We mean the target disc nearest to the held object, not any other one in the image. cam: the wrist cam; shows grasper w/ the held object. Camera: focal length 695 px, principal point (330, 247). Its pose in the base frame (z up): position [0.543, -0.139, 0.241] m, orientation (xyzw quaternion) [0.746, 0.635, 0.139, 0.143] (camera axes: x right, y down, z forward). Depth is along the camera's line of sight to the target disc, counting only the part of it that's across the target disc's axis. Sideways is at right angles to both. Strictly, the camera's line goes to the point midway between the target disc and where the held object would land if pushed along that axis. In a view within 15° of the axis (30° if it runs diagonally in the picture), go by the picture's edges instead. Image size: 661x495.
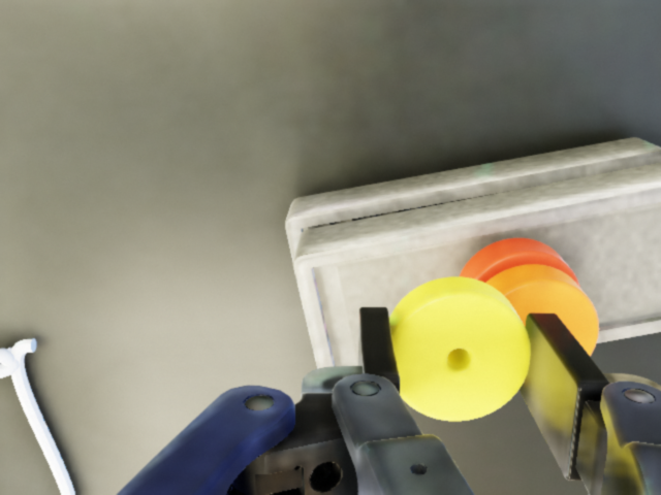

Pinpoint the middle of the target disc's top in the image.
(537, 338)

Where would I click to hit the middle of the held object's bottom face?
(451, 338)

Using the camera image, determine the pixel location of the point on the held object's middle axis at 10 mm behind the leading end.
(458, 357)

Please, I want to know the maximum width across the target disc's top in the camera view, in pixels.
130 px

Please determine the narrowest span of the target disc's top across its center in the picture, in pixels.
106 px

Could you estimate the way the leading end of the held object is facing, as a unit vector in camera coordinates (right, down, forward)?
[0.01, -0.31, 0.95]

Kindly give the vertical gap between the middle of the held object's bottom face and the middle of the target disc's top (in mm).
9.6 mm

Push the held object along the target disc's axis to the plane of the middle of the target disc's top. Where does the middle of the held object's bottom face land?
(444, 320)

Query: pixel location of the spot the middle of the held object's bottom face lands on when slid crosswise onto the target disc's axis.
(548, 357)

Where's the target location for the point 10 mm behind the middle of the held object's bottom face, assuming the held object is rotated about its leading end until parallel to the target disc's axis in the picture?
(459, 360)

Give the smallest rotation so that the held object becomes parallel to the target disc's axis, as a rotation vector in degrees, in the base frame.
[-2, 5, 0]

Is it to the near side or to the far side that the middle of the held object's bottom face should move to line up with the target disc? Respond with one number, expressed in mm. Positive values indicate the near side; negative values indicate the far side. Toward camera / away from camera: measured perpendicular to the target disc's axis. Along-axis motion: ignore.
-16.8

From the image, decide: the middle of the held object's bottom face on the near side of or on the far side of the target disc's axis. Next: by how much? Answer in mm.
Near side, 16.8 mm

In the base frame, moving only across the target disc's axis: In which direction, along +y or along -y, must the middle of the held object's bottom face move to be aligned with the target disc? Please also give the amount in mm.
+y, 23.9 mm

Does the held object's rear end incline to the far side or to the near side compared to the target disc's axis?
Near side

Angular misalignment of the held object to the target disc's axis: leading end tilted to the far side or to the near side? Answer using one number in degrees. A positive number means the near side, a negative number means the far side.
-5

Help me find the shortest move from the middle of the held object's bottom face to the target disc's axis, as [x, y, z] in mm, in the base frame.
[9.8, 23.9, 0.0]

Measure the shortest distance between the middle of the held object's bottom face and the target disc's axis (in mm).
25.8 mm
